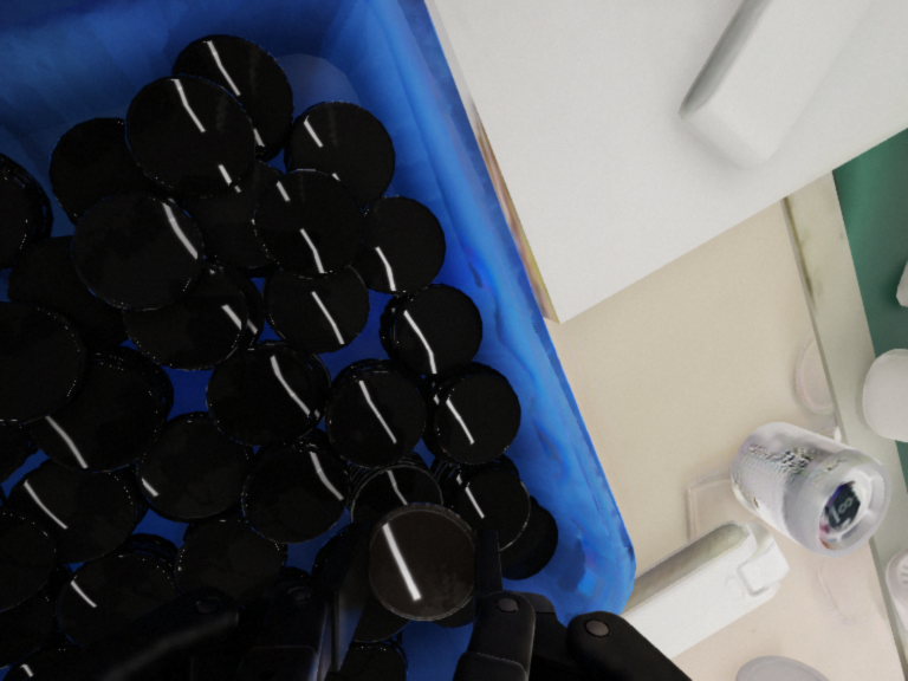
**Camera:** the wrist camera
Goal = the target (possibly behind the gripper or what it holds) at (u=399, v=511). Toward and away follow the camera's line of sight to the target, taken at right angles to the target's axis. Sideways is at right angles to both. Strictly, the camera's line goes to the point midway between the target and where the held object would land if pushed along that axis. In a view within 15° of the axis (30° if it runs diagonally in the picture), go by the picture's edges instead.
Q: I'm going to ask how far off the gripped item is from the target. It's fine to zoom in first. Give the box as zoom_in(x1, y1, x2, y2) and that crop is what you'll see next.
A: zoom_in(260, 430, 490, 660)
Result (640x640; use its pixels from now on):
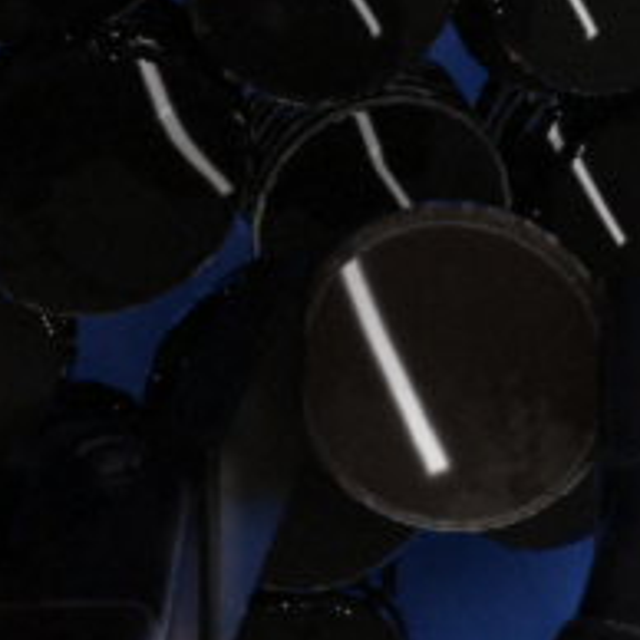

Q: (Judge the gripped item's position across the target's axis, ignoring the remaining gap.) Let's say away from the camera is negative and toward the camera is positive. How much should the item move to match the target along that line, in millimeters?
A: -1.6 mm

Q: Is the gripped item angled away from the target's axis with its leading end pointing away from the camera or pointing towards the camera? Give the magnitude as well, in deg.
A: away, 14°

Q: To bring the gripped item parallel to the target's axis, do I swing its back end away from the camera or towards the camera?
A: away

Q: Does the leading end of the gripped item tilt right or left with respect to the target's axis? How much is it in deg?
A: right, 18°

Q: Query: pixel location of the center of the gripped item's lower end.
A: [454, 358]

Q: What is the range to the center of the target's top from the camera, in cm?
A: 19.9 cm

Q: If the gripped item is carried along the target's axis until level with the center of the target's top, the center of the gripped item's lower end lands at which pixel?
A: [387, 215]

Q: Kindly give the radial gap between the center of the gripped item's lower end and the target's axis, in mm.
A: 1.7 mm
